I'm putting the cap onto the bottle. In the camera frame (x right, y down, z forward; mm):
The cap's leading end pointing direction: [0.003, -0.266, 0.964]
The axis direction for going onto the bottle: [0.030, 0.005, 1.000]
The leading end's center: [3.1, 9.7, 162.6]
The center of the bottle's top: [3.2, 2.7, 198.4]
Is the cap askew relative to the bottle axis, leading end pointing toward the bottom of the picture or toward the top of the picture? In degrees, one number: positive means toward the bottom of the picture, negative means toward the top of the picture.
-16
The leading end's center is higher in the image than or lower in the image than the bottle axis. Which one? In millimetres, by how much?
Lower, 7.2 mm
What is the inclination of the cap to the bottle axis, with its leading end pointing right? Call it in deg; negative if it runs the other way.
-2
